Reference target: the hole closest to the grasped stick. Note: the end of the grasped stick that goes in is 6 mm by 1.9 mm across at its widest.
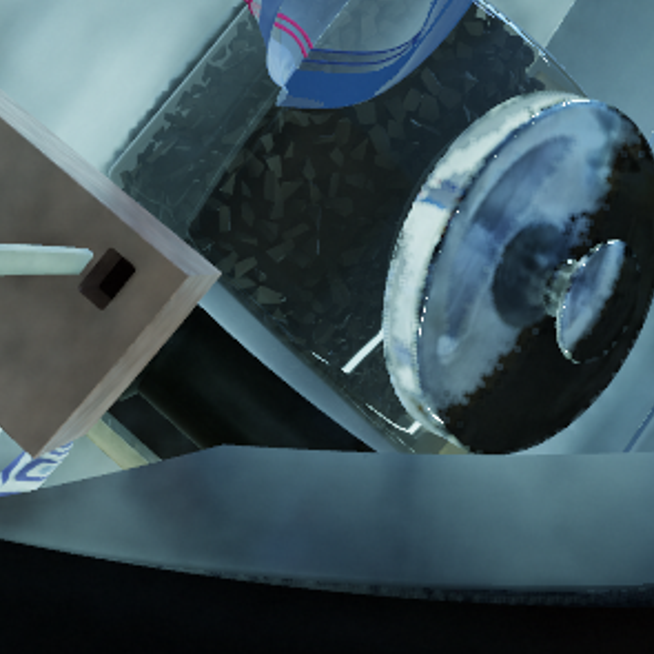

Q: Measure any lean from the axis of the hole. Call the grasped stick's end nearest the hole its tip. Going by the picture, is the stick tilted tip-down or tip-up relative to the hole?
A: tip-up
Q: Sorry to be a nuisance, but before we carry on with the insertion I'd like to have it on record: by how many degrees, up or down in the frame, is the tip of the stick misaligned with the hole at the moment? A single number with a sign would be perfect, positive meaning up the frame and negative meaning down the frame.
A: +2°
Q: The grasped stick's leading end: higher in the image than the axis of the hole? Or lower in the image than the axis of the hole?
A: Higher
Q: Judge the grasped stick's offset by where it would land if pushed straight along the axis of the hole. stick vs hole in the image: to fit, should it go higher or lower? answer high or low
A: low
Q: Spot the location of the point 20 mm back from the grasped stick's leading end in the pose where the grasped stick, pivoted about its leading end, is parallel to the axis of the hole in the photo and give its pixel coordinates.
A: (49, 261)
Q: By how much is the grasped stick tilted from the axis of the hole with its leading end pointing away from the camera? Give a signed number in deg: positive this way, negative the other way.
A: 0
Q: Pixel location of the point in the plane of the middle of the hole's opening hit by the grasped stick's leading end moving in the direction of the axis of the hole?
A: (89, 261)
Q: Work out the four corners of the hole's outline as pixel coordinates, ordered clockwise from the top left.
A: (110, 245), (137, 268), (102, 311), (76, 288)
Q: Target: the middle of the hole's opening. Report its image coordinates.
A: (106, 278)
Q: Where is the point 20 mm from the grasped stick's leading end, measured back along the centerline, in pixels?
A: (50, 264)
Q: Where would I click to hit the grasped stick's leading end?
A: (83, 261)
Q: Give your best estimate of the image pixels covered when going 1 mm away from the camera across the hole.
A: 4.6
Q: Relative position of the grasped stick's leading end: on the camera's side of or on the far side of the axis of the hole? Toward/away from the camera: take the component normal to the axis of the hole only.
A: Far side
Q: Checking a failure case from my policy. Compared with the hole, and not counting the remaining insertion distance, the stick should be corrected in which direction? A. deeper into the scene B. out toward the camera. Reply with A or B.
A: B
